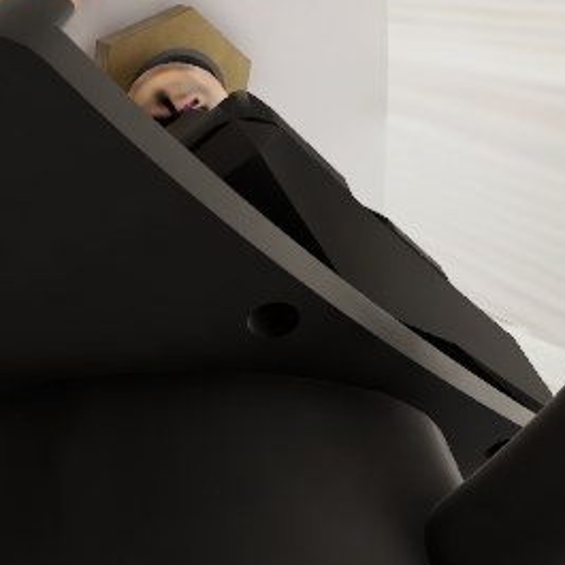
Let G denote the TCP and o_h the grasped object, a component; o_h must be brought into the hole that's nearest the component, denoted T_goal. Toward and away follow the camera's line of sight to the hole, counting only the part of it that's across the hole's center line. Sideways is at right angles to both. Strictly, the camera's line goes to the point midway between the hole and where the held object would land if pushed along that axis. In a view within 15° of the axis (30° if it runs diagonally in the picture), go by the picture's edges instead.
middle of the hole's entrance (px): [178, 101]
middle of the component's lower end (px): [173, 109]
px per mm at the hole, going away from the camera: 2.9
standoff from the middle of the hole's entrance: 10.5 mm
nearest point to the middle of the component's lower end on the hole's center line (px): [196, 109]
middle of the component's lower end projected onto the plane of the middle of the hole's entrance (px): [156, 101]

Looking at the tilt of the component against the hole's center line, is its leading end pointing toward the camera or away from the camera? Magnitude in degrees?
away, 16 degrees

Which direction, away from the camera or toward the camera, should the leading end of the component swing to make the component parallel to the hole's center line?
toward

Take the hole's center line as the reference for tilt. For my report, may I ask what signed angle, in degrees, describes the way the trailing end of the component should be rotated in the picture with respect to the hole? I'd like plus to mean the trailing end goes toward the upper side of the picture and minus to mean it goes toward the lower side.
+7°

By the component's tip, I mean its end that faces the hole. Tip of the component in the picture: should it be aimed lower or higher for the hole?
lower

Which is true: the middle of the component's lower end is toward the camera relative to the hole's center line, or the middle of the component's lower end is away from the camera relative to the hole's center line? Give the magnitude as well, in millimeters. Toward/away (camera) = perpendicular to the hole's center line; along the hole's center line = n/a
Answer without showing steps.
toward, 6.8 mm

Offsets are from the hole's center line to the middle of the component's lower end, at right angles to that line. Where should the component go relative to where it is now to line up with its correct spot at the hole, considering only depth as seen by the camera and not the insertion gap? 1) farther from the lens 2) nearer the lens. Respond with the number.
1
